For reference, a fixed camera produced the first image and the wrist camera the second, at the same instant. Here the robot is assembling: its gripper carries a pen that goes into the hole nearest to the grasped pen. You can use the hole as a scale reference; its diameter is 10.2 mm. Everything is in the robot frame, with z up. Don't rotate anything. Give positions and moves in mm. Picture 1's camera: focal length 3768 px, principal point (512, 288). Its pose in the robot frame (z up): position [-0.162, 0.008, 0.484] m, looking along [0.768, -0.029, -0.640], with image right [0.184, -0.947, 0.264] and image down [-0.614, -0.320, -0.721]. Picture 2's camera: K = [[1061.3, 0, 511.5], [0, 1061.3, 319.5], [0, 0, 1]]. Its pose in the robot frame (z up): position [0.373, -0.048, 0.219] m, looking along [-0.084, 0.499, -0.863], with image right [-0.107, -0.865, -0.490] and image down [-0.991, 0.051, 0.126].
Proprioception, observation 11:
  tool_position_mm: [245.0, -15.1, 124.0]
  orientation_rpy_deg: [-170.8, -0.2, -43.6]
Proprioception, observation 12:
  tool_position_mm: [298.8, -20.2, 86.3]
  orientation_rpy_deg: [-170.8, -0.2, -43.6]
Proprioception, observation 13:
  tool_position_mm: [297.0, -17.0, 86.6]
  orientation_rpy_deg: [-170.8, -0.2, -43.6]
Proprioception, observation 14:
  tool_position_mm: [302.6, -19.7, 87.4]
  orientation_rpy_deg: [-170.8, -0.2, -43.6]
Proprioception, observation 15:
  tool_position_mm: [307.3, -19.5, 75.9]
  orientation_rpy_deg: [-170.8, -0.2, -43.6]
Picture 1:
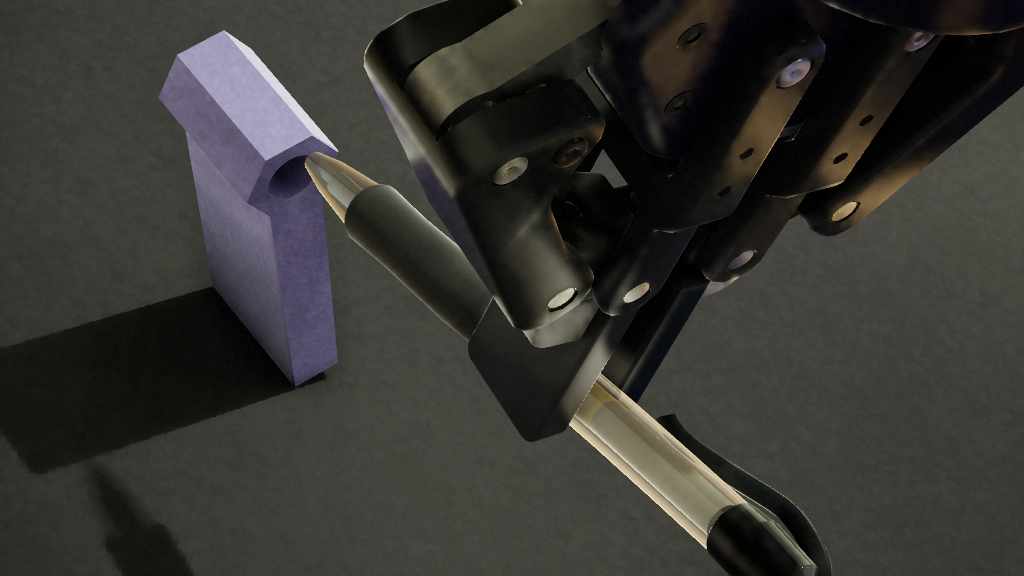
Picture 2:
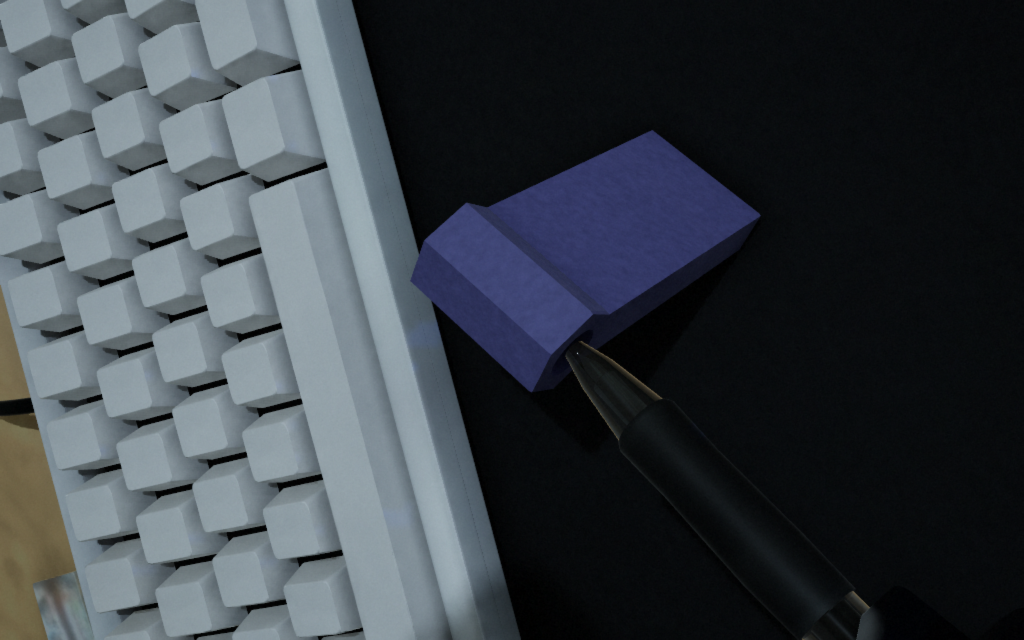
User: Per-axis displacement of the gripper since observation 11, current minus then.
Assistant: [62.3, -4.4, -48.1]
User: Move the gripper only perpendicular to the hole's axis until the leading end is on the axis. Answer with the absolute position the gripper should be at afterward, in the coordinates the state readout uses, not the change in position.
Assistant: [305.5, -17.8, 71.7]
